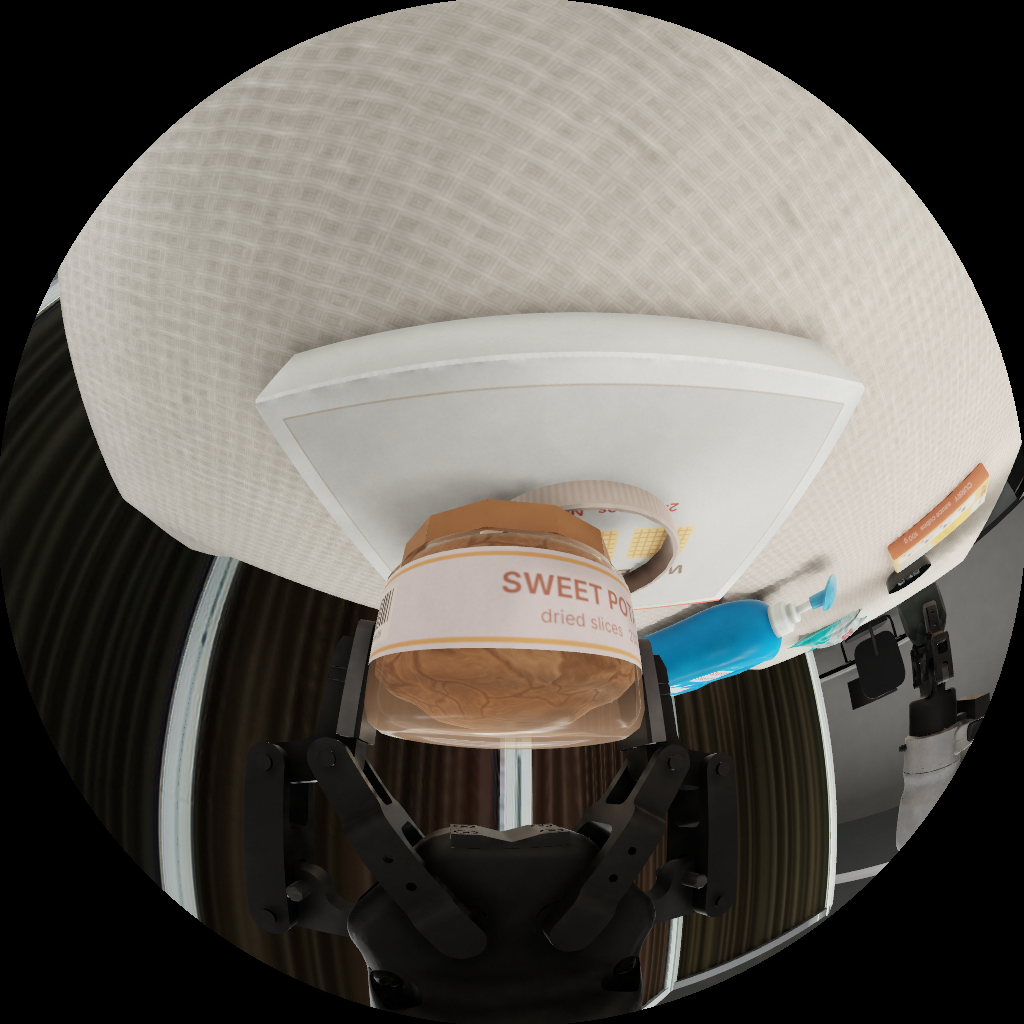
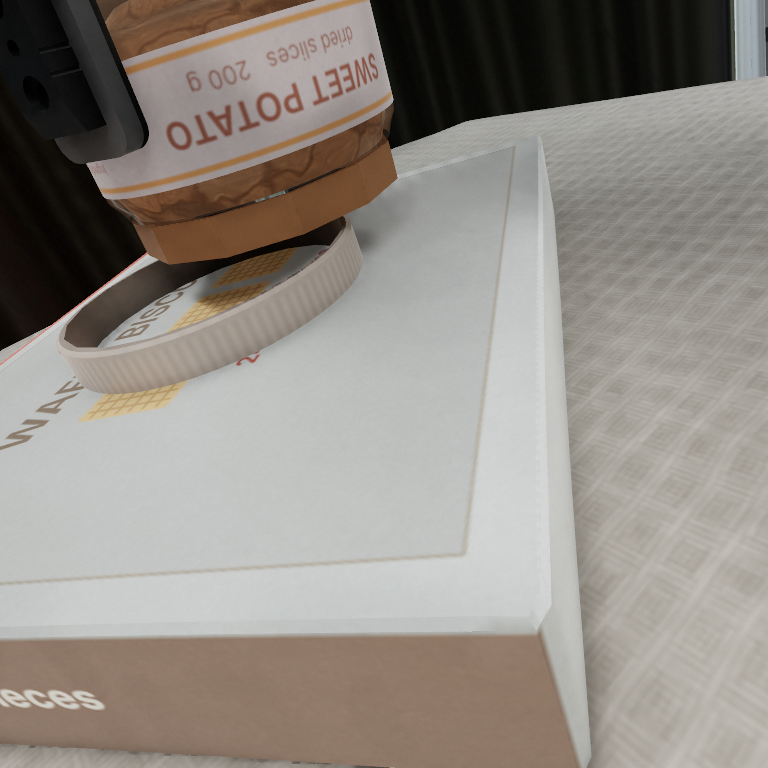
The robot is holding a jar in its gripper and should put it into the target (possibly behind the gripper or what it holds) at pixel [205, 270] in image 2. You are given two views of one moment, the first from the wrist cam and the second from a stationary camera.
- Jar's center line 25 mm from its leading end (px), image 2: [241, 119]
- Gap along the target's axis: 4.9 mm
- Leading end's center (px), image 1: [507, 568]
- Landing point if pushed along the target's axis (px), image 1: [507, 556]
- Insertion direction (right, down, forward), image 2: [0.30, 0.82, 0.49]
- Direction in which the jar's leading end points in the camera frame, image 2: [0.26, 0.82, 0.51]
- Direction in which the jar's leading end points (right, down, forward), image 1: [0.01, -0.76, 0.65]
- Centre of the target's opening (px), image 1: [580, 568]
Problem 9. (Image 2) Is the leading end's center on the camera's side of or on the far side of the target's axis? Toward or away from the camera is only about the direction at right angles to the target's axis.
Far side
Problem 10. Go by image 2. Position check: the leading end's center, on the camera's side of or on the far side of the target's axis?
Far side
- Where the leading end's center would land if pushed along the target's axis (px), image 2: [280, 224]
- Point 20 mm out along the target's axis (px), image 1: [584, 614]
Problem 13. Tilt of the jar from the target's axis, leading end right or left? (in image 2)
Left
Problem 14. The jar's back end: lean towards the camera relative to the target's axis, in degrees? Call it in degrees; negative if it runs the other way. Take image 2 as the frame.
1
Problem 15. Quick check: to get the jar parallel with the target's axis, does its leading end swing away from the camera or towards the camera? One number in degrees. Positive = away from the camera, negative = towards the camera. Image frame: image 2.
-1
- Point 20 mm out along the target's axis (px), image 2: [169, 198]
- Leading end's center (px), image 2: [273, 208]
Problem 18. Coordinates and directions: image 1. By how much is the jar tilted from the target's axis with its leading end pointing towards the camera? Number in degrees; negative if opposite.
-2
